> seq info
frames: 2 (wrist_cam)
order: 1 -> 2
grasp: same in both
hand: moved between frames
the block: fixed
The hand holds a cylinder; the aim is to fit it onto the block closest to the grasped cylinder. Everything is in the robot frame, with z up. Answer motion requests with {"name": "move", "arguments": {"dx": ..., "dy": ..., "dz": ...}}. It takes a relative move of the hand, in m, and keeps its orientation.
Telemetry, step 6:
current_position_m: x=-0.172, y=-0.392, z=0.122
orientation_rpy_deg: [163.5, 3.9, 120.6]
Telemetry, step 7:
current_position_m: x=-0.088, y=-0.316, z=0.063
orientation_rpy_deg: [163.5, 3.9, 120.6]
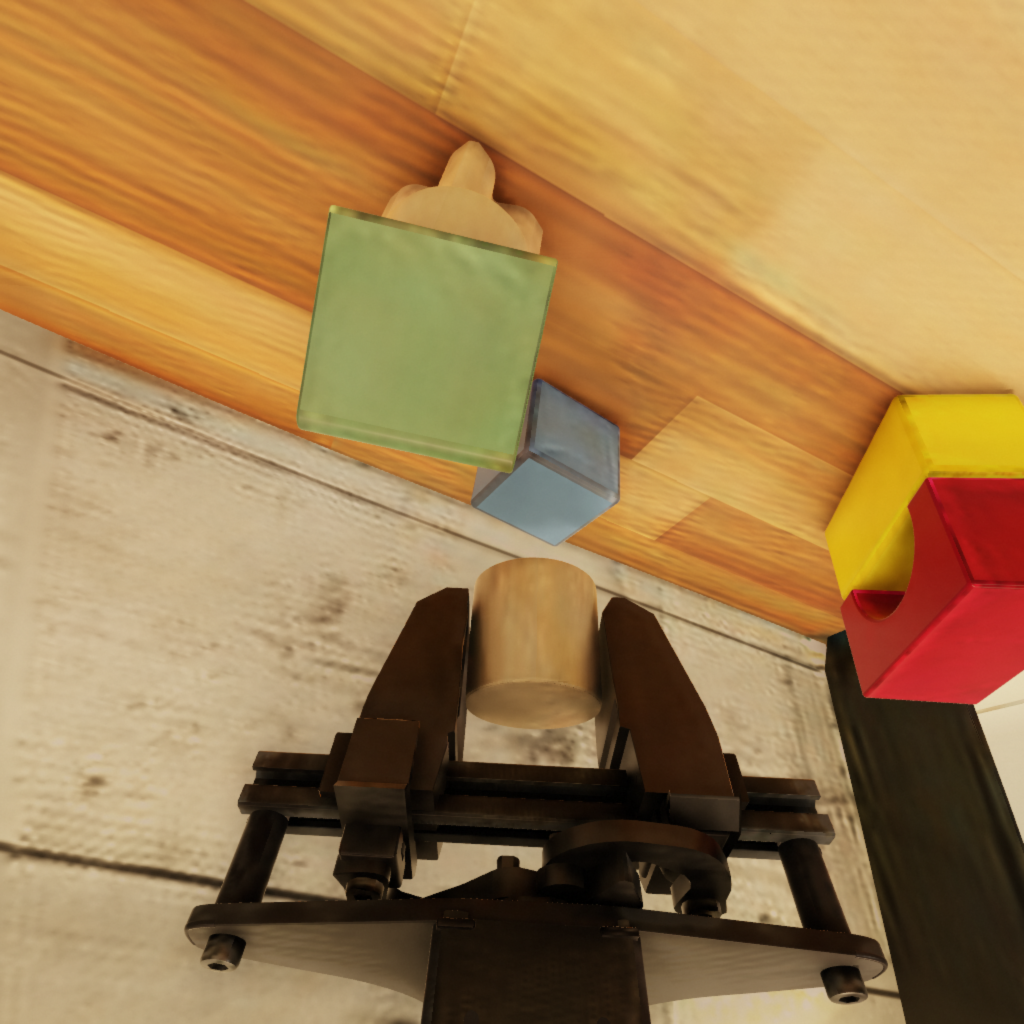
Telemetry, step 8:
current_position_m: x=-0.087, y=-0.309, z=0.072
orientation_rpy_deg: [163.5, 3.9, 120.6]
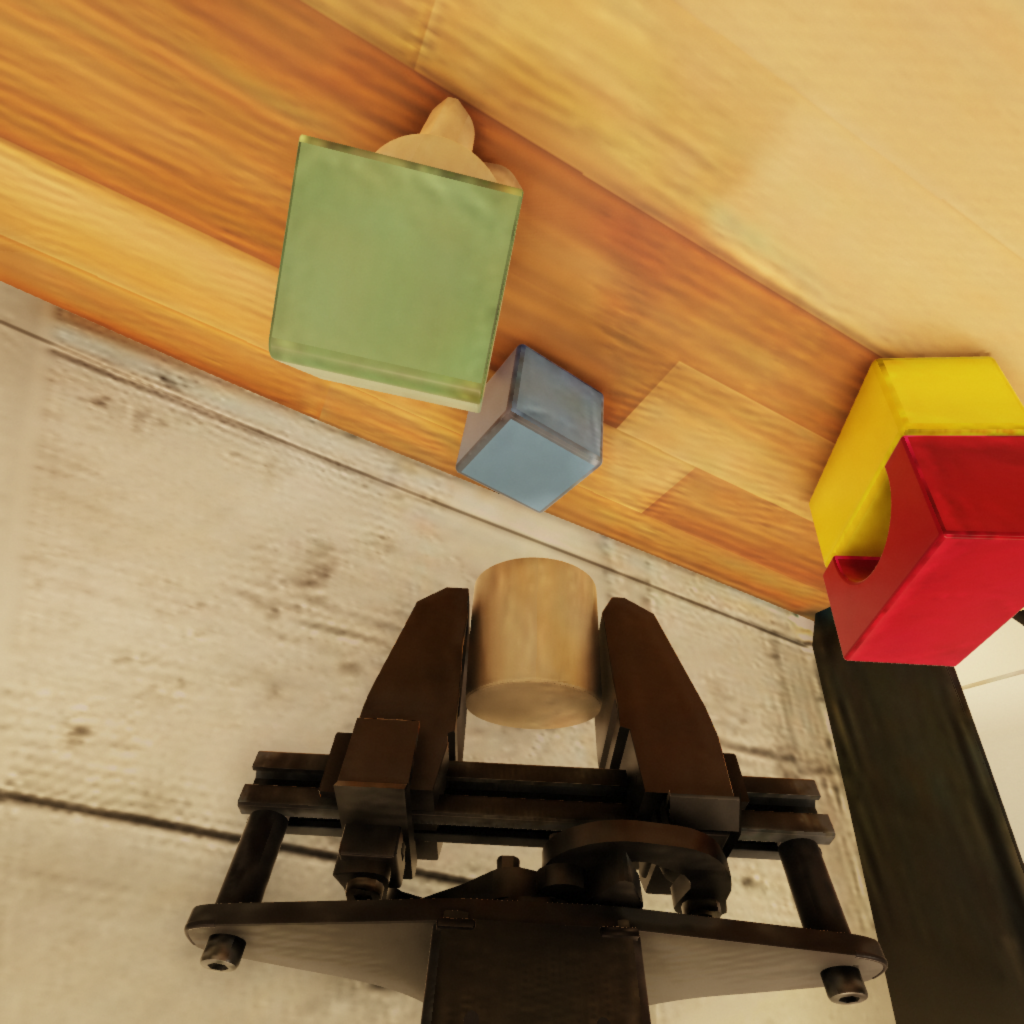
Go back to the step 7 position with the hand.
{"name": "move", "arguments": {"dx": -0.001, "dy": -0.007, "dz": -0.009}}
